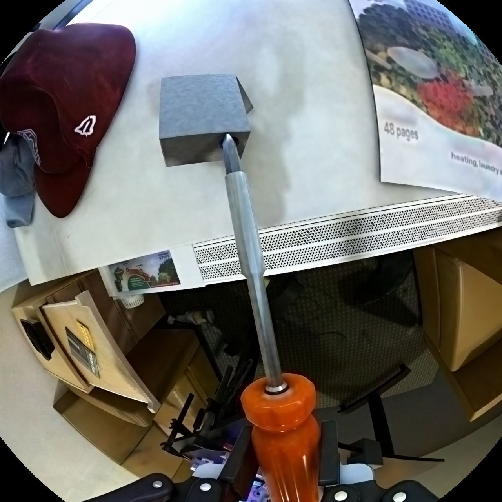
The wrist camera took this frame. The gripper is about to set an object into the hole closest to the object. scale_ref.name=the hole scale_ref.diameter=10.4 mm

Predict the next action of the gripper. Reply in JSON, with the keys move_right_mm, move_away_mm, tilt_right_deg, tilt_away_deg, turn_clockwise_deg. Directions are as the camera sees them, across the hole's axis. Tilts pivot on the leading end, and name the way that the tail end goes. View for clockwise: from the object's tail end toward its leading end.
{"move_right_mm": 0.0, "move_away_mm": 8.5, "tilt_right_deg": 0, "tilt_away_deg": 0, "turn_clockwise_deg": 0}
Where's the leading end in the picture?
(227, 135)
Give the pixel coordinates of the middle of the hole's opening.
(229, 143)
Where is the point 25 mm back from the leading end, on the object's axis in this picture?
(236, 184)
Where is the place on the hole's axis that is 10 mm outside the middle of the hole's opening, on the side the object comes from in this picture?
(232, 160)
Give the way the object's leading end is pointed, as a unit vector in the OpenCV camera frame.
[-0.19, -0.98, 0.12]
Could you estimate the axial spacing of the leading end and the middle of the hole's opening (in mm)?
1.4 mm
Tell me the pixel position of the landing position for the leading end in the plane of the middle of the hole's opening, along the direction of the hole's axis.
(227, 132)
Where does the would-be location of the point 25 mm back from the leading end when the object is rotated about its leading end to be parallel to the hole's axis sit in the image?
(237, 184)
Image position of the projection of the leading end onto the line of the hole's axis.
(229, 145)
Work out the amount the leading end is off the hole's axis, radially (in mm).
8.5 mm
